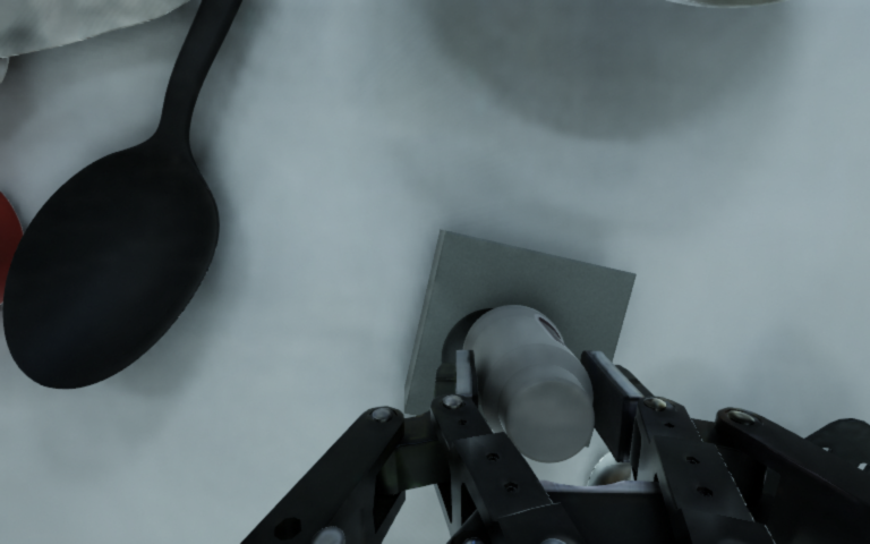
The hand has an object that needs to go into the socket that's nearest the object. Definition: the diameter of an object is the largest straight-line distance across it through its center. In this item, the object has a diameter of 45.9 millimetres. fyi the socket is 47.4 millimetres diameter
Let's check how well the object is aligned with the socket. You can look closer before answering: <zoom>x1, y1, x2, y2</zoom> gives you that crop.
<zoom>330, 240, 610, 520</zoom>
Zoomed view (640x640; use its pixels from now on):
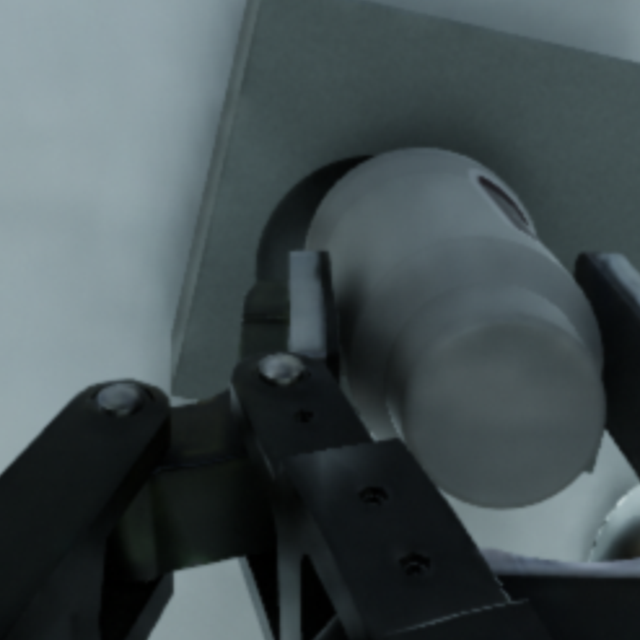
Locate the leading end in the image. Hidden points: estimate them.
[417, 259]
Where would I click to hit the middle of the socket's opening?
[369, 268]
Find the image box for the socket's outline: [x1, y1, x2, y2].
[255, 155, 481, 377]
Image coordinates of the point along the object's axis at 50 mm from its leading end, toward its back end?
[466, 353]
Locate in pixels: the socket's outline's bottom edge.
[367, 378]
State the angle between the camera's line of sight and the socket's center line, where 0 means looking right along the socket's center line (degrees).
21°
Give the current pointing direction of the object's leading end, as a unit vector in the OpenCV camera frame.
[0.03, -0.09, 1.00]
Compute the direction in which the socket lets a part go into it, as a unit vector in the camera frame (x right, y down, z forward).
[-0.07, -0.12, 0.99]
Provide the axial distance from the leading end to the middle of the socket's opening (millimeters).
5.3 mm
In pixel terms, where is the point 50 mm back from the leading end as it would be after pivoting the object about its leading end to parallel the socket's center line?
[499, 361]
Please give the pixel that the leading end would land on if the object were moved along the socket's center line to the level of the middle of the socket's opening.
[410, 251]
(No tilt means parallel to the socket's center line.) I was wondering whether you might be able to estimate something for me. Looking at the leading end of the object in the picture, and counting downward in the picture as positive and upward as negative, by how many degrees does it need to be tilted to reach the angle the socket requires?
-2°
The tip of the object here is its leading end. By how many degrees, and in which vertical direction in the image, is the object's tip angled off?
2° down
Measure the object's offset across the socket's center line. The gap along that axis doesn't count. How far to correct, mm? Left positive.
8.6 mm
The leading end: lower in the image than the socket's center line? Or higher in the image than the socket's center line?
higher
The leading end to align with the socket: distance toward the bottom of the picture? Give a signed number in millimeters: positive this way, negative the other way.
3.4
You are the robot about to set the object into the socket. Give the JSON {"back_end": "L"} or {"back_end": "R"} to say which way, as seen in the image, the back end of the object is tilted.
{"back_end": "L"}
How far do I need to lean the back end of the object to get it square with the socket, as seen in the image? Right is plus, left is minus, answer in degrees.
6°
